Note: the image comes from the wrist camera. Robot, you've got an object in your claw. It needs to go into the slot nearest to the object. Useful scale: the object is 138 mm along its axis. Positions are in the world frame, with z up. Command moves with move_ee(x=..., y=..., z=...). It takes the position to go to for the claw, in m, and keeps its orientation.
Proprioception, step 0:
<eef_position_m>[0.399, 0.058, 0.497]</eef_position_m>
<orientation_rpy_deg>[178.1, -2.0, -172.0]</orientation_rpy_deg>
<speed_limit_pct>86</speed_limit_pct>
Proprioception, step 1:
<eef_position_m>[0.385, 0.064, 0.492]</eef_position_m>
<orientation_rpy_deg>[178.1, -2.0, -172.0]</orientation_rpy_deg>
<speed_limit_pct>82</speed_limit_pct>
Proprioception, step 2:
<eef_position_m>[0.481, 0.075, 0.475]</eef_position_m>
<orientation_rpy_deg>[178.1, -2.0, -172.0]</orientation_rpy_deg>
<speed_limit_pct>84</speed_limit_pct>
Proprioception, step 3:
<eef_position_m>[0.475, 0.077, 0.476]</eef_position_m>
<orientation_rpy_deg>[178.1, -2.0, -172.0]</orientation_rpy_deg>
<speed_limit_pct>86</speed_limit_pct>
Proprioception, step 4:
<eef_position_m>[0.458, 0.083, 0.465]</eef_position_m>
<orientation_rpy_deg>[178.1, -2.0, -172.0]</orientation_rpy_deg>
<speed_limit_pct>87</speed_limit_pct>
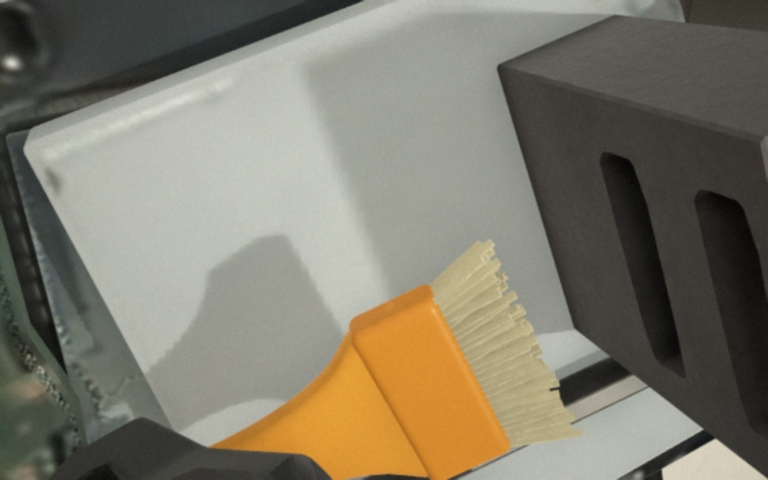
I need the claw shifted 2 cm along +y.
move_ee(x=0.458, y=0.103, z=0.465)

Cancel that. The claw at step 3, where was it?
[0.475, 0.077, 0.476]

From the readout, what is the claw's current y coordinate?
0.083 m
